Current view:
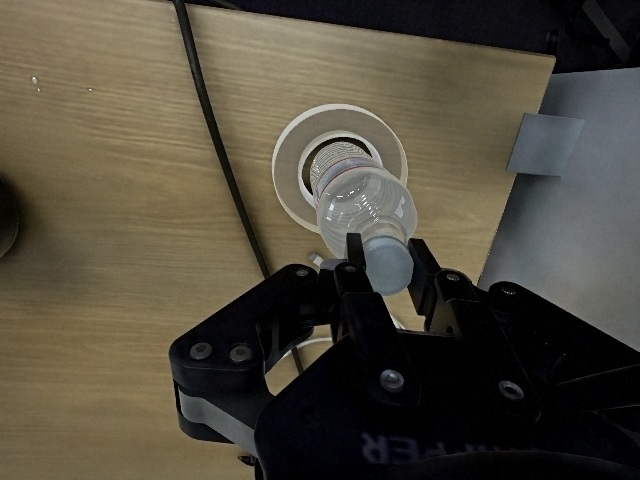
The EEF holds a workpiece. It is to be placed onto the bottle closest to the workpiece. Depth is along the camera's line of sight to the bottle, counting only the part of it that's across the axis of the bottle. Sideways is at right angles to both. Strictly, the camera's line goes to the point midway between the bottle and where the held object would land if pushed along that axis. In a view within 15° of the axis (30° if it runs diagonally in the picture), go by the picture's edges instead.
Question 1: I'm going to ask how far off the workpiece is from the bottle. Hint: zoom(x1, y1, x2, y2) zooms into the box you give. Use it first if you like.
zoom(330, 200, 430, 300)
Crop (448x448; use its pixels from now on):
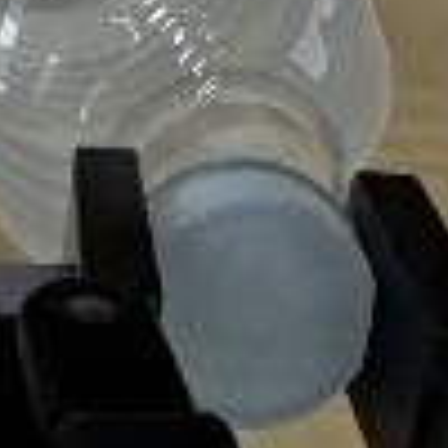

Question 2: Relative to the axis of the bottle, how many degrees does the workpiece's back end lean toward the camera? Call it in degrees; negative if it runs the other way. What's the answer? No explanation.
10

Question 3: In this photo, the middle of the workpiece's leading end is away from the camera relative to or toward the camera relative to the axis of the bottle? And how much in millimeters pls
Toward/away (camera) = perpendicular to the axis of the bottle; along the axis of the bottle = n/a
2.4 mm away

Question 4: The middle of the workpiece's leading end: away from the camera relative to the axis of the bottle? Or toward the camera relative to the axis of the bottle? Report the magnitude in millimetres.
2.4 mm away

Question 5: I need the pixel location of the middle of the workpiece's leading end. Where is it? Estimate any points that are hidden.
[233, 281]

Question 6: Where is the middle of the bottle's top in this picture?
[244, 227]

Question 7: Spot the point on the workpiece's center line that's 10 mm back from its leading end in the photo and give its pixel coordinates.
[248, 311]

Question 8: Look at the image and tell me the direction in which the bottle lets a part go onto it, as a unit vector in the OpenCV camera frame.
[-0.07, -0.40, 0.91]

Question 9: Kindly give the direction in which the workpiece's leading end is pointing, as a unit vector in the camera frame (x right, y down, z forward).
[0.03, -0.26, 0.97]

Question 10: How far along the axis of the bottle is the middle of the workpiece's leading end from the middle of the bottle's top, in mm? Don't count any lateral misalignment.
5.5 mm

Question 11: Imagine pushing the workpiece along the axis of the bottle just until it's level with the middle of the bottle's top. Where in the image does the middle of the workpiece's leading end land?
[222, 258]
